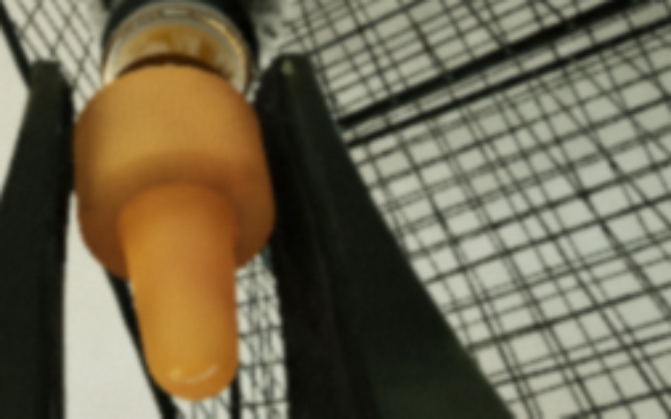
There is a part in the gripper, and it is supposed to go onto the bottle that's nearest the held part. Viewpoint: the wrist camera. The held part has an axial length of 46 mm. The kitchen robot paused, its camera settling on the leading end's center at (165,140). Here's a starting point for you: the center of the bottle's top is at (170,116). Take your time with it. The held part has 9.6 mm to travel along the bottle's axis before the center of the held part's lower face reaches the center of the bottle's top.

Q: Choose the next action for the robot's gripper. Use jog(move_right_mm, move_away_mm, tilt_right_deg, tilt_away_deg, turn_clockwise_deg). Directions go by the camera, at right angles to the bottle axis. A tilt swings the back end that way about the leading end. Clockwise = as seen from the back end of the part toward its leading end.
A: jog(0.4, 0.3, -9, -10, 0)
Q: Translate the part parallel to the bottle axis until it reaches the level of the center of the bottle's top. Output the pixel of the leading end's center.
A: (169,114)
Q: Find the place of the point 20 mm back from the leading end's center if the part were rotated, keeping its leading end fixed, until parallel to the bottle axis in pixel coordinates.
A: (156,207)
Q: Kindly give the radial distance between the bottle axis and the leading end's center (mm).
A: 0.5 mm
